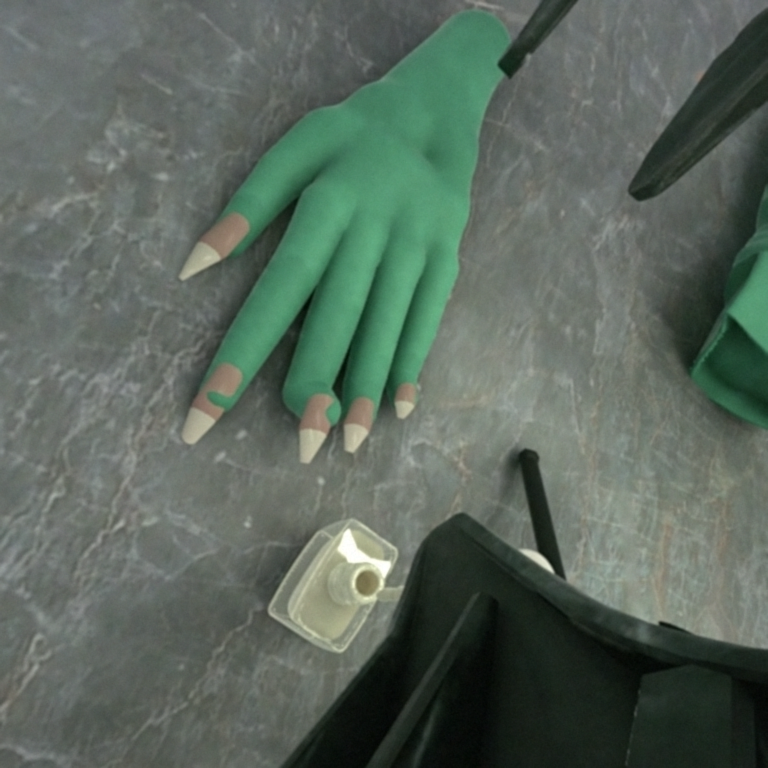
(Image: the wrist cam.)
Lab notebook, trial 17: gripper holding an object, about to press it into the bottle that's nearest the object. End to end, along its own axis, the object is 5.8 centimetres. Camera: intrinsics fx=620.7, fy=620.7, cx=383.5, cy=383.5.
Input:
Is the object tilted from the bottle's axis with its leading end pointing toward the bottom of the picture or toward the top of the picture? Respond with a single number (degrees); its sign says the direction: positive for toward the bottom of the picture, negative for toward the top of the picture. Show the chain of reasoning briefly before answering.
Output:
Leading end at [379, 594]
10 mm back along its center line: [399, 594]
If it were straight, that would be at [396, 594]
The difference has a component of 0.7 px toward the top of the picture
At about 4.17 px/mm, that's 0.7 / 4.17 = 0.2 mm
Its rear end leans asin(0.2 / 10) = 1° that way, so its leading end points toward the bottom of the picture
Final answer: 1

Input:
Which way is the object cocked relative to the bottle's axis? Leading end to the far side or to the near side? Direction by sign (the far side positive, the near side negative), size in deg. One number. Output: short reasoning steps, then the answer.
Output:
If it were straight, the object would be seen about 26° from end-on
It's seen about 30° from end-on
Its rear end leans 30 - 26 = 4° to the far side, so its leading end points to the near side
Final answer: -4
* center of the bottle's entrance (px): [367, 582]
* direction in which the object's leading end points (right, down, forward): [-0.51, 0.29, 0.81]
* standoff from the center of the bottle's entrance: 7.2 mm
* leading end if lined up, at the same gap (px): [378, 582]
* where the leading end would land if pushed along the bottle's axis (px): [367, 594]
